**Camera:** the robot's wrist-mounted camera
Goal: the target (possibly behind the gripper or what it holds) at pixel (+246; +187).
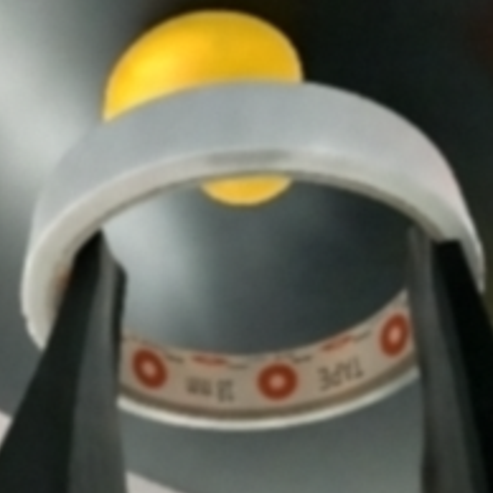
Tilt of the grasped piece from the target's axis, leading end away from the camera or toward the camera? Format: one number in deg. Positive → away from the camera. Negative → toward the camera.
+6.7
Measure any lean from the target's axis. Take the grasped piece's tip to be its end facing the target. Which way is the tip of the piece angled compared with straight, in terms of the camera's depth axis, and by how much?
Away from the camera, 6.7°
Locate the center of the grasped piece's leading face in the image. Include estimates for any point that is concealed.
x=250, y=253
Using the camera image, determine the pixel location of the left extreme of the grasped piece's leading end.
x=40, y=269
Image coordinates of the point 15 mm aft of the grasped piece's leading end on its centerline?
x=256, y=311
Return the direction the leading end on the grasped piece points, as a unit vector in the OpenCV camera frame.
[-0.13, -0.69, 0.71]
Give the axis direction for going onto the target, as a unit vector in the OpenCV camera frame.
[-0.13, -0.77, 0.63]
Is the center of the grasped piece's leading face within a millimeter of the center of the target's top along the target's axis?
No
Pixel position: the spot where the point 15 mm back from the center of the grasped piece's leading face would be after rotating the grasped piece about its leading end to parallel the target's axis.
x=256, y=316
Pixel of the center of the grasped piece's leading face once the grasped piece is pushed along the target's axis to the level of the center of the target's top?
x=244, y=186
